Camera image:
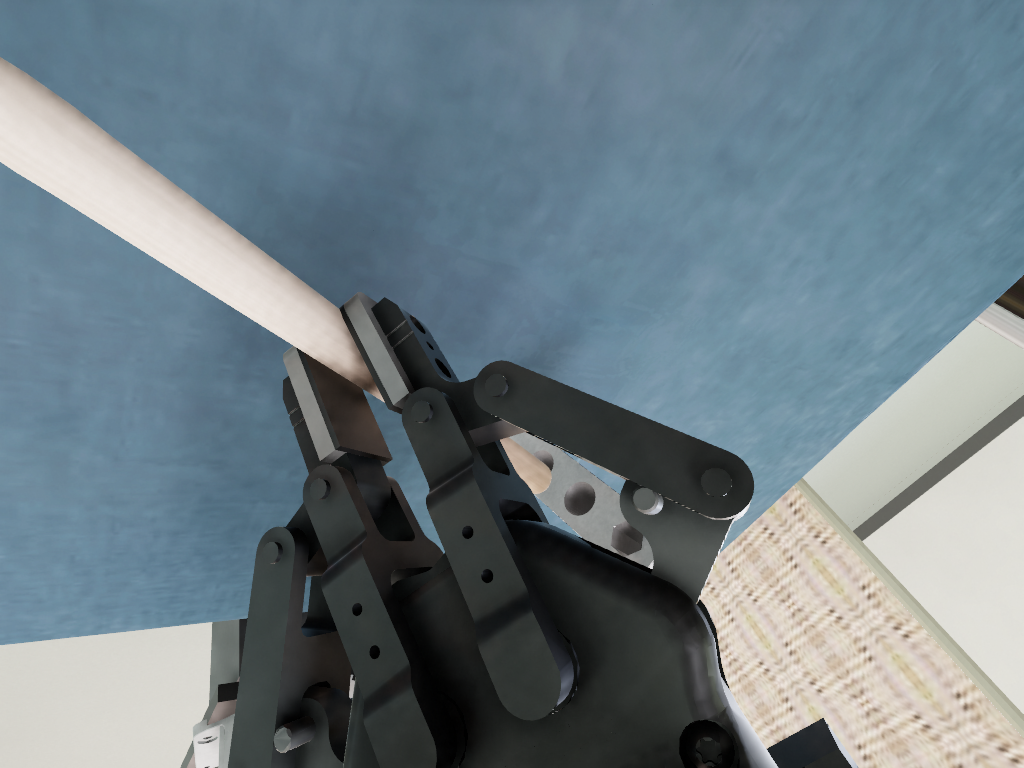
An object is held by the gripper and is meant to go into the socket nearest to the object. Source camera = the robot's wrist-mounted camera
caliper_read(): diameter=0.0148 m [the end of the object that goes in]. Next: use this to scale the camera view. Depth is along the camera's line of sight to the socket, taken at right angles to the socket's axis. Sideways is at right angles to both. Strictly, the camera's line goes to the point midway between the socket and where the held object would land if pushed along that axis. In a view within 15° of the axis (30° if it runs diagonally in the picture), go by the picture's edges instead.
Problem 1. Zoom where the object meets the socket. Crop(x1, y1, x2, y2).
crop(480, 430, 610, 560)
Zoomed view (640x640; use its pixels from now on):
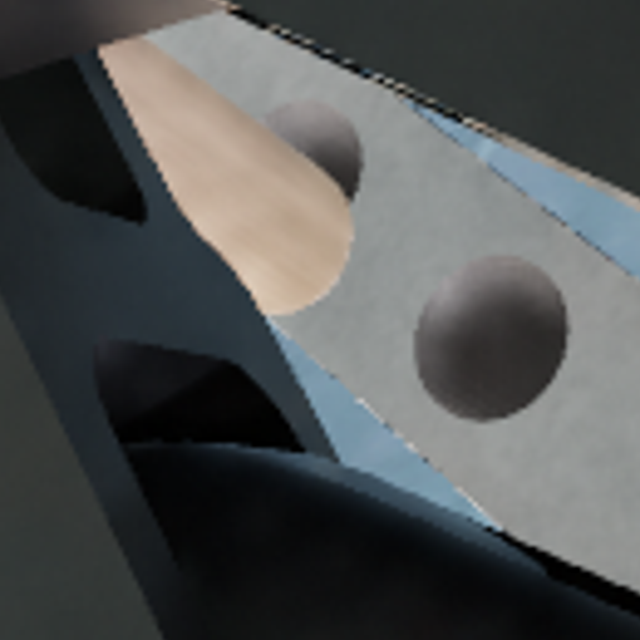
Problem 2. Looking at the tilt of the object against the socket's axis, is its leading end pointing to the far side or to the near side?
far side
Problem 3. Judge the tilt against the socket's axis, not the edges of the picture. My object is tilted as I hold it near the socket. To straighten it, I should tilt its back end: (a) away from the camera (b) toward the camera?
a
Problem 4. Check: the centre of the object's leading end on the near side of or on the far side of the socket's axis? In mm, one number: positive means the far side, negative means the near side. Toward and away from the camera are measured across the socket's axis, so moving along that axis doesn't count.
5.2
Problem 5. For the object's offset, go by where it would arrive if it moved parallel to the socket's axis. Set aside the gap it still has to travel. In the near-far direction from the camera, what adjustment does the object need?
Move it nearer the camera.
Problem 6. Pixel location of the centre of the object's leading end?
(291, 245)
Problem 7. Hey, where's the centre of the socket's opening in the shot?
(490, 337)
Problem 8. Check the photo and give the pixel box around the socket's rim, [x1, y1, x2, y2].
[414, 255, 568, 421]
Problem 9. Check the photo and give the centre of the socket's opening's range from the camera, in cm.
26.7 cm
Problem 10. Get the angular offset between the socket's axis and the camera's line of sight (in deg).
31
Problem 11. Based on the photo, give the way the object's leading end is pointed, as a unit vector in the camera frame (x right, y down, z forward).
[0.48, 0.44, 0.76]
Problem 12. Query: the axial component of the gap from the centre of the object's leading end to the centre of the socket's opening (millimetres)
29.7
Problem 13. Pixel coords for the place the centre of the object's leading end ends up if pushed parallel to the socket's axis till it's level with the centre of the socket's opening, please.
(436, 339)
